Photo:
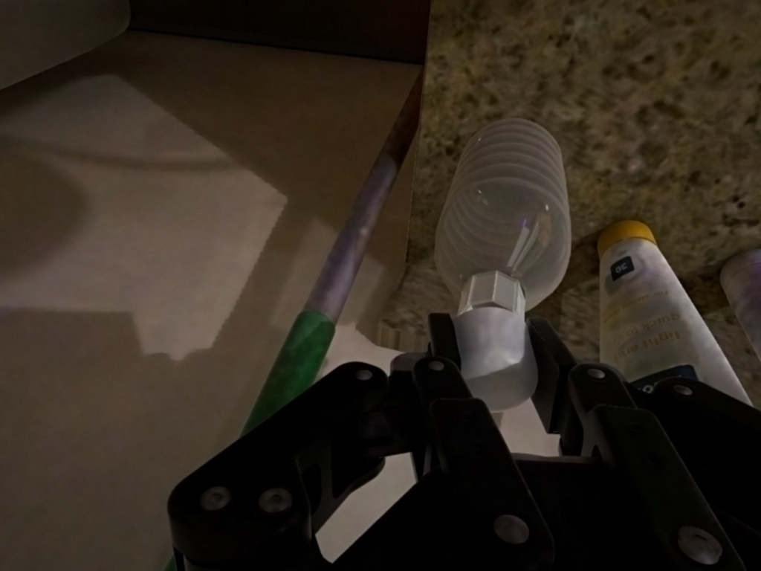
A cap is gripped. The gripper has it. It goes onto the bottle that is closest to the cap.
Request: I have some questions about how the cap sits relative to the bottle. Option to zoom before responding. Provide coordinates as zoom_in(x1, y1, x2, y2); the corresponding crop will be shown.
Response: zoom_in(410, 280, 560, 430)
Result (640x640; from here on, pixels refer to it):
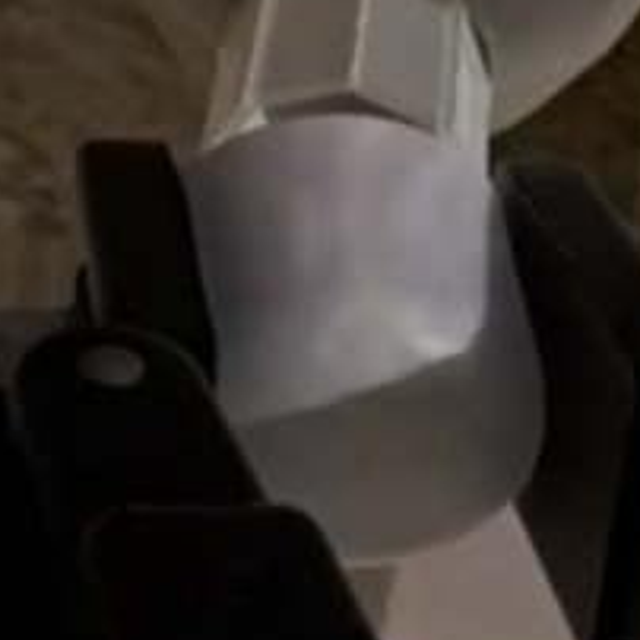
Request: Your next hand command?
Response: Swing the cap's back end 12° left and 4° toward the camera, pivoting on its leading end. Then push it straight on.
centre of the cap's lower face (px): (323, 247)
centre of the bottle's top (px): (336, 192)
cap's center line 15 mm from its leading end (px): (347, 389)
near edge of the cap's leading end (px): (344, 109)
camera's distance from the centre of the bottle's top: 17.7 cm
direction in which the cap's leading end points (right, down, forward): [0.05, -0.62, 0.79]
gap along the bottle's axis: 6.5 mm
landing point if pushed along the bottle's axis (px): (330, 196)
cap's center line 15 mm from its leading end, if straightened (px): (305, 375)
